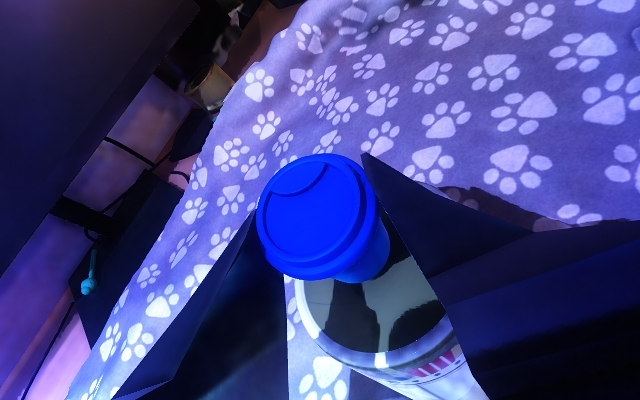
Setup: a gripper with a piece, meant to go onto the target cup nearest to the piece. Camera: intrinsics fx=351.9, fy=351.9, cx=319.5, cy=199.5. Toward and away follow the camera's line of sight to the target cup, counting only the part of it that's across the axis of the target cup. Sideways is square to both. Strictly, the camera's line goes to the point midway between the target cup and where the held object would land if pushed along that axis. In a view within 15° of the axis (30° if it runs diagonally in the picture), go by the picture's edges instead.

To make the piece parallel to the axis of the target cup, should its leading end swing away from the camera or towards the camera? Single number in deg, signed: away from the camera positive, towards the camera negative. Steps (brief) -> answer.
Leading end at (355, 248)
30 mm back along its center line: (325, 222)
If it were straight, that would be at (310, 213)
The difference has a component of 15.5 px towards the camera
At about 2.21 px/mm, that's 15.5 / 2.21 = 7.0 mm
Its tail end leans asin(7.0 / 30) = 13° that way, so its leading end points away from the camera
=> -13
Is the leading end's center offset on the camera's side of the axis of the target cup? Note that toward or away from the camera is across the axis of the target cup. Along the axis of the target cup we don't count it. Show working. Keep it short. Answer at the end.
Leading end at (355, 248), target cup at (373, 261)
Gap along the axis ≈ 7.8 mm
Pushed straight on, it lands at (365, 255)
Its miss has a component of 10.0 px away from the camera
Scale that way ≈ 2.13 px/mm
Offset = 10.0 / 2.13 = 4.7 mm
=> No
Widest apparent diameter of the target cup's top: 200 px
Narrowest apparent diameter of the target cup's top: 173 px
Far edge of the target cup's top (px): (318, 219)
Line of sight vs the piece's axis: 24°
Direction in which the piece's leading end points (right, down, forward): [0.40, 0.38, 0.83]
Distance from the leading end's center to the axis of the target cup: 4.7 mm
